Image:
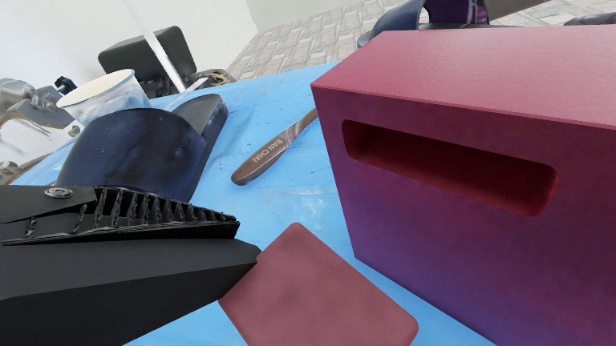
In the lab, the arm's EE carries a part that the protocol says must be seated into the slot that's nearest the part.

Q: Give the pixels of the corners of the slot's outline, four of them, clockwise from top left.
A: (339, 117), (565, 168), (538, 221), (347, 156)
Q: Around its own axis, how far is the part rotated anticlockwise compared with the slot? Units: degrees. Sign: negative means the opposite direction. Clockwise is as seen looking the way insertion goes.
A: -9.2
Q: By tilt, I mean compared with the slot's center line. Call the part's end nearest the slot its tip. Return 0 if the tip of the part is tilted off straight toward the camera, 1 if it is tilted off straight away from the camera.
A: 0
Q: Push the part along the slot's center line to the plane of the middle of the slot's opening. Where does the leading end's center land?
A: (392, 210)
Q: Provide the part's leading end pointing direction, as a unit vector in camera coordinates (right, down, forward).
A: [0.69, -0.62, 0.37]
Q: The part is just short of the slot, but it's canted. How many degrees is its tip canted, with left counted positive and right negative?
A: -3.1°
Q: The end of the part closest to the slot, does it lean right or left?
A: It leans right.
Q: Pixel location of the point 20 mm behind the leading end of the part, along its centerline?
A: (309, 315)
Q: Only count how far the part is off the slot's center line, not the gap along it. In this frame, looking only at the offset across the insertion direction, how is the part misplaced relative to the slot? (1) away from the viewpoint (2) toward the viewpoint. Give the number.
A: 1
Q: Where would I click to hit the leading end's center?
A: (349, 267)
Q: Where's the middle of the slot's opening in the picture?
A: (422, 161)
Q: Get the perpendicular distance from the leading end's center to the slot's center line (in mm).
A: 32 mm
